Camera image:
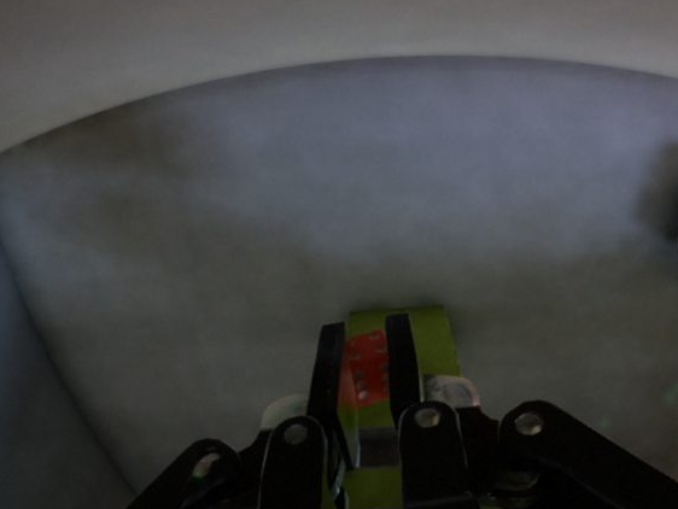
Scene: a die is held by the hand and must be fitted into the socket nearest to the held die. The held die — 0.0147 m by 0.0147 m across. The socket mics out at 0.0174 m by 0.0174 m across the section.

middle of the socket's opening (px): (381, 446)
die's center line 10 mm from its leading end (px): (366, 360)
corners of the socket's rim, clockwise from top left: (356, 429), (405, 426), (408, 464), (355, 467)
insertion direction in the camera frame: [0.03, 0.85, 0.53]
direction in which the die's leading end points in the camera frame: [0.10, 0.86, 0.50]
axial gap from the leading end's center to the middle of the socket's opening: 26.8 mm
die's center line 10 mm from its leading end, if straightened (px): (368, 360)
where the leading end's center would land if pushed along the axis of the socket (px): (380, 446)
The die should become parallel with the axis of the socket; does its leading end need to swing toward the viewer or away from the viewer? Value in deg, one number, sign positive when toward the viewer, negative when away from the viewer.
-3
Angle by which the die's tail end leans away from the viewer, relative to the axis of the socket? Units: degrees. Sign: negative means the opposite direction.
3
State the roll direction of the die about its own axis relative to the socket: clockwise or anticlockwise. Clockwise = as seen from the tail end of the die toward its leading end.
anticlockwise
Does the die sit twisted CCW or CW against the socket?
It sits twisted 16° CCW.
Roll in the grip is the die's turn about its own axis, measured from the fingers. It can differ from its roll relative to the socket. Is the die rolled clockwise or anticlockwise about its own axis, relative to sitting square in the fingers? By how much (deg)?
15 degrees anticlockwise
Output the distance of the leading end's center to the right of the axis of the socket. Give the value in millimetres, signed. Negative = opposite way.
-0.4
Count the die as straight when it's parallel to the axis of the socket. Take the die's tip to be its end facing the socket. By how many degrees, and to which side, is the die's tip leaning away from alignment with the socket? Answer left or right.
3 degrees, right
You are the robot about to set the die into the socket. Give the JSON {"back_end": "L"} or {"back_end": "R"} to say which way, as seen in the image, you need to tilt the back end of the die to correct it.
{"back_end": "R"}
